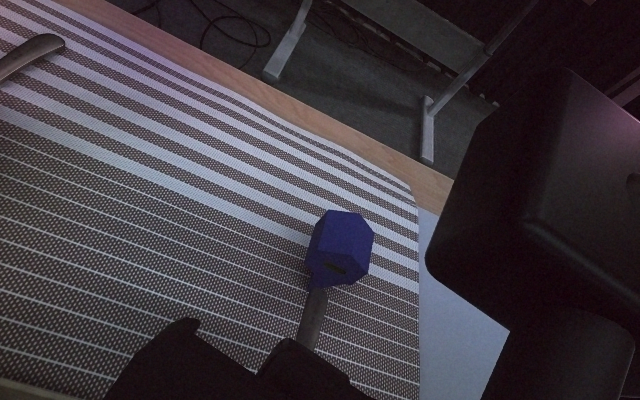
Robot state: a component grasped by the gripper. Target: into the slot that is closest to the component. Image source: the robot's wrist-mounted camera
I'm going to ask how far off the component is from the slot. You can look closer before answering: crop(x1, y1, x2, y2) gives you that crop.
crop(230, 210, 390, 370)
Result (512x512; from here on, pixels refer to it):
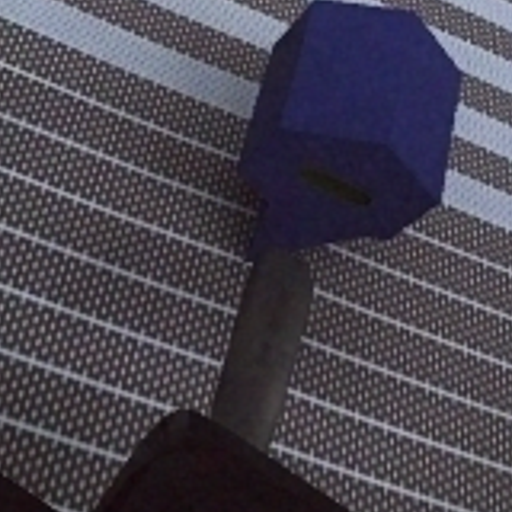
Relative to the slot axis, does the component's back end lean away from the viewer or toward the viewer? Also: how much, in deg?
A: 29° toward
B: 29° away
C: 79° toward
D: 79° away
A
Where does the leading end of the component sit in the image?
(289, 255)
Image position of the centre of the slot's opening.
(336, 187)
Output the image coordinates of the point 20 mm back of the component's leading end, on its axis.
(272, 315)
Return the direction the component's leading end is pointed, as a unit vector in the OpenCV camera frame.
[0.16, -0.31, 0.94]
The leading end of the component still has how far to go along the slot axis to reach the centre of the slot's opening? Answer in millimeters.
17.8 mm
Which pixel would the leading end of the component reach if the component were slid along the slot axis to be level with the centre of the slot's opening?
(308, 180)
